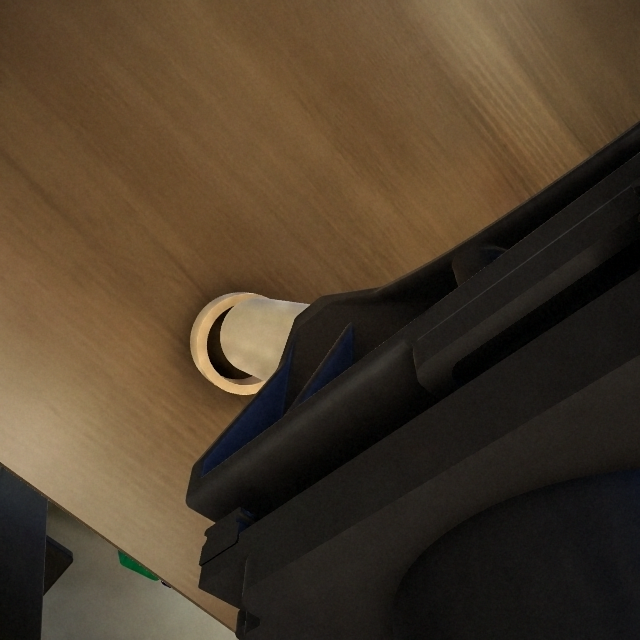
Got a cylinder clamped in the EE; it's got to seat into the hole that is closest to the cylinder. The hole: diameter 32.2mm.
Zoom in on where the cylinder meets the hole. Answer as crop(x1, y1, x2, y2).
crop(140, 220, 340, 420)
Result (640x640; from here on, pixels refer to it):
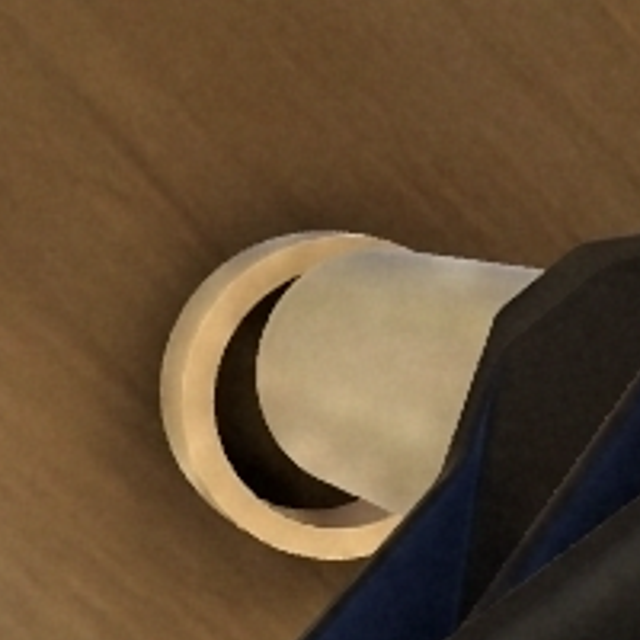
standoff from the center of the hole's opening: 7 mm
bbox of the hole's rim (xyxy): [214, 267, 470, 527]
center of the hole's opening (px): (345, 398)
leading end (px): (371, 368)
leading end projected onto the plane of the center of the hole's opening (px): (356, 363)
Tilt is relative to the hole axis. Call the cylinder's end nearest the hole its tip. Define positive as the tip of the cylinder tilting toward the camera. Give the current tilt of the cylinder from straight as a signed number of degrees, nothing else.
5
